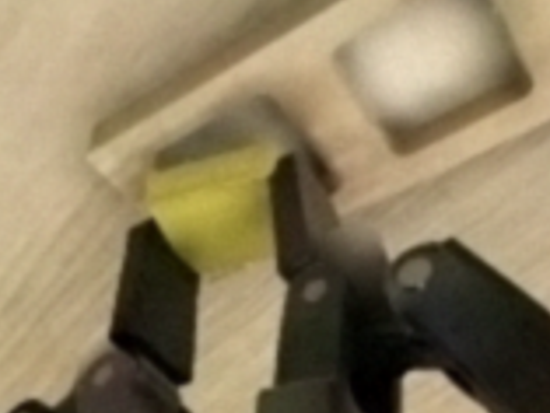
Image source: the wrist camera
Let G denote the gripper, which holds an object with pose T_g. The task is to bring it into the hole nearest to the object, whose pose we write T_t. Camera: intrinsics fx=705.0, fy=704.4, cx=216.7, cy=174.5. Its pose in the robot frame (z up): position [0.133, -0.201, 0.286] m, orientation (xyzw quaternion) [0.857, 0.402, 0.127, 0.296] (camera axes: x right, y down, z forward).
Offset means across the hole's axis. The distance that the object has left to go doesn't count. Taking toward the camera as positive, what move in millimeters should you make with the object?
2 mm
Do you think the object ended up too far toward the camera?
No
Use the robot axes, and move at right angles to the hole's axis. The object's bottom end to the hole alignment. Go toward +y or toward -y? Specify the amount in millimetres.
+y, 5 mm
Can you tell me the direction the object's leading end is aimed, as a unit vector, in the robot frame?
[-0.15, 0.03, -0.99]
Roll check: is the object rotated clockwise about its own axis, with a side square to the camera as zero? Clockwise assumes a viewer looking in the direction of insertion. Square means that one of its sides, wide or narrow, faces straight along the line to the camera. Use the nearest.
no
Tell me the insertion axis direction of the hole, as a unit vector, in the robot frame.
[0.00, 0.00, -1.00]
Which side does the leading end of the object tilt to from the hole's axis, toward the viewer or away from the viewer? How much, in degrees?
toward, 8°
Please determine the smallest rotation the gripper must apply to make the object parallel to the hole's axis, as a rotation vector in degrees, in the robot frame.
[-2, -8, 0]
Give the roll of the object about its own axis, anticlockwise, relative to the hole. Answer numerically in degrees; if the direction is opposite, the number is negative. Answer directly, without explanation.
-17
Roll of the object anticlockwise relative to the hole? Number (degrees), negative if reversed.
-17
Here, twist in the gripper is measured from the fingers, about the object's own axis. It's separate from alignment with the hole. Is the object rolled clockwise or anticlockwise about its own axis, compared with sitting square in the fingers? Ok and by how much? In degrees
clockwise, 14°
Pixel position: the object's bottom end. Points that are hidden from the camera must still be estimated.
(228, 195)
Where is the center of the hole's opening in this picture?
(245, 174)
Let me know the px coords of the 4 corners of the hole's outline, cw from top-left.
(145, 159), (266, 88), (343, 189), (228, 247)
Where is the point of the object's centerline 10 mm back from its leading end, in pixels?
(231, 226)
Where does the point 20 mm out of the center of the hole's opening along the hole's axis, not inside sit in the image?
(247, 228)
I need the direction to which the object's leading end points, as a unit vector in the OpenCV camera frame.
[-0.05, -0.71, 0.71]
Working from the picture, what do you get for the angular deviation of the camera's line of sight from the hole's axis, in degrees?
37°
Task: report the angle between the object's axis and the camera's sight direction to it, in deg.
47°
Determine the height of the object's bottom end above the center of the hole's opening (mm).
6 mm
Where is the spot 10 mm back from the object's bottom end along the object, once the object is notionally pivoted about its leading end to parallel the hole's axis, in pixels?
(228, 222)
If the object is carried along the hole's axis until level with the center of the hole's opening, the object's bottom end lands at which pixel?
(228, 181)
